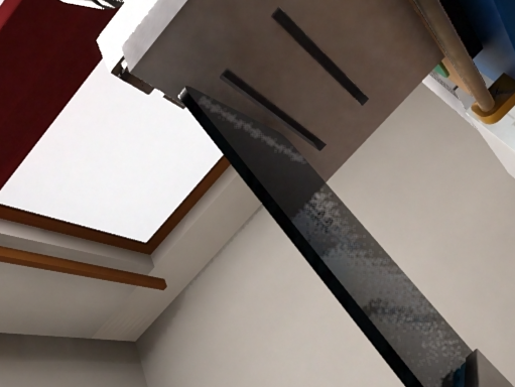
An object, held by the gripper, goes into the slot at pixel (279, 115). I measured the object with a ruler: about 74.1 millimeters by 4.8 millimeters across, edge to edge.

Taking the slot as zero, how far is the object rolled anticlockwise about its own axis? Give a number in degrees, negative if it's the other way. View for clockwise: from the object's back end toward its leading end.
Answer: +1
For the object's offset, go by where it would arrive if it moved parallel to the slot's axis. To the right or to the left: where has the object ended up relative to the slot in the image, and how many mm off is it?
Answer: To the left, 17.8 mm
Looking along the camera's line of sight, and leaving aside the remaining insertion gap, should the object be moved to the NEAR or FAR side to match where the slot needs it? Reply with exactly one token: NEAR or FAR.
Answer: FAR
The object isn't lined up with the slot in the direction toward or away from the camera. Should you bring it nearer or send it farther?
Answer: Farther
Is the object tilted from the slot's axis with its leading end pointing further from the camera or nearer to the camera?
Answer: nearer
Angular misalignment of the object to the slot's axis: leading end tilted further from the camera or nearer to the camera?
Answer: nearer
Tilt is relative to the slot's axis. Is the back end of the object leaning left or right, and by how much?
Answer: Right, 6°
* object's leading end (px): (236, 115)
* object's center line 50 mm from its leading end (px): (297, 187)
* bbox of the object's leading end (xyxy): [176, 83, 281, 139]
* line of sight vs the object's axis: 50°
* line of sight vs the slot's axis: 35°
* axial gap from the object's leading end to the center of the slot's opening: 12.8 mm
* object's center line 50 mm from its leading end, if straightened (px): (273, 176)
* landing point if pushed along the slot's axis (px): (229, 103)
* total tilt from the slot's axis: 19°
